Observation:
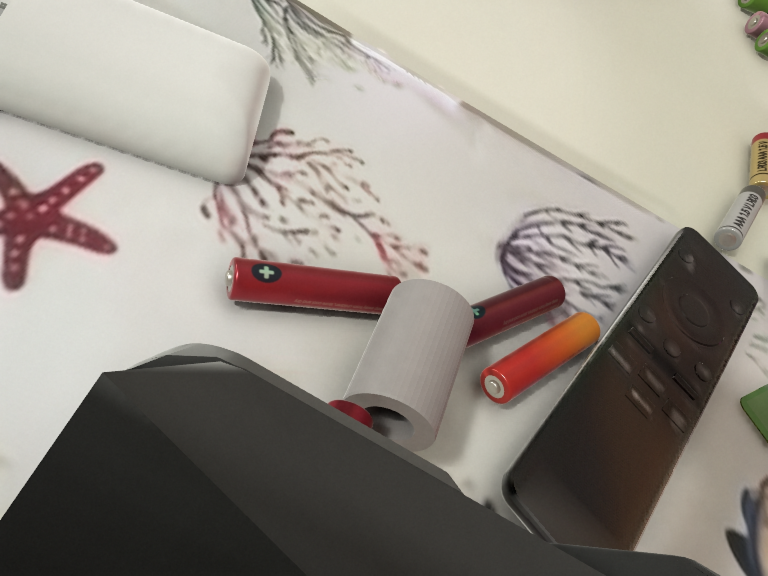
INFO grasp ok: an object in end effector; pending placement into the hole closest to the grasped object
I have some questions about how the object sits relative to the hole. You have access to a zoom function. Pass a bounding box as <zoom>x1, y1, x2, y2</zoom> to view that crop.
<zoom>280, 310, 470, 500</zoom>
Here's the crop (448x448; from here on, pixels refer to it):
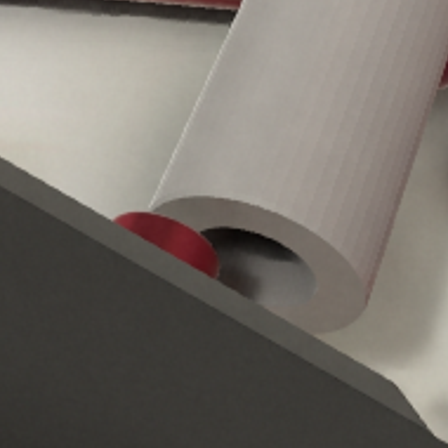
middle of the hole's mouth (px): (252, 268)
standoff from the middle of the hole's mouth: 2.1 mm
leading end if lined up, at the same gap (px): (244, 289)
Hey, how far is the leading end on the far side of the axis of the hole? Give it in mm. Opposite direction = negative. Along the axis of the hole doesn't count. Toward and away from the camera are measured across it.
-4.0
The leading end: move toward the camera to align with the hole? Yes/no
no
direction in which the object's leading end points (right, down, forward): [0.32, -0.71, 0.62]
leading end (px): (170, 232)
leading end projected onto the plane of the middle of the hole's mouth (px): (179, 211)
